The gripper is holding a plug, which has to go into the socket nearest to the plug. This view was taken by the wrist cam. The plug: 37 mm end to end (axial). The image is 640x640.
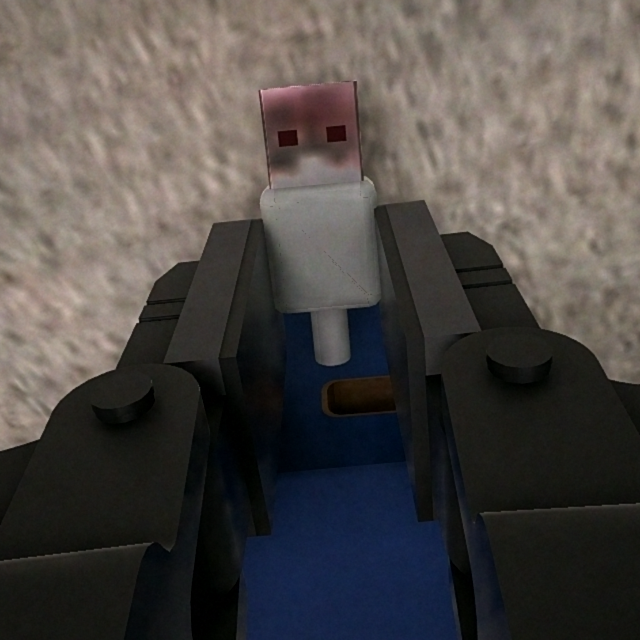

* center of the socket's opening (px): [382, 394]
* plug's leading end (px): [333, 359]
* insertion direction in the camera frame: [0.09, 0.84, 0.53]
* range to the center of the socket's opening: 10.4 cm
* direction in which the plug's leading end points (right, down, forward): [0.09, 0.94, 0.33]
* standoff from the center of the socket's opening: 5.4 mm
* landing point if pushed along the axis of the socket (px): [336, 390]
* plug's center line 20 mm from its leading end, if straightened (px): [319, 230]
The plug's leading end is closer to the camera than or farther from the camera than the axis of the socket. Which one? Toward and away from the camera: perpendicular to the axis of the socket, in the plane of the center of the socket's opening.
farther
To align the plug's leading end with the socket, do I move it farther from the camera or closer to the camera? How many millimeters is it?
1.6 mm closer
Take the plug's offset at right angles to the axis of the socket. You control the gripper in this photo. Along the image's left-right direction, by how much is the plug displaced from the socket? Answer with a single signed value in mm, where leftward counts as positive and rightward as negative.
+6.5 mm
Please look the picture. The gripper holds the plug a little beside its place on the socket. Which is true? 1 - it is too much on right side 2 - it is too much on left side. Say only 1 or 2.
2
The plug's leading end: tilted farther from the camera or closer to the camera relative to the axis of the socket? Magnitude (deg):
13° closer
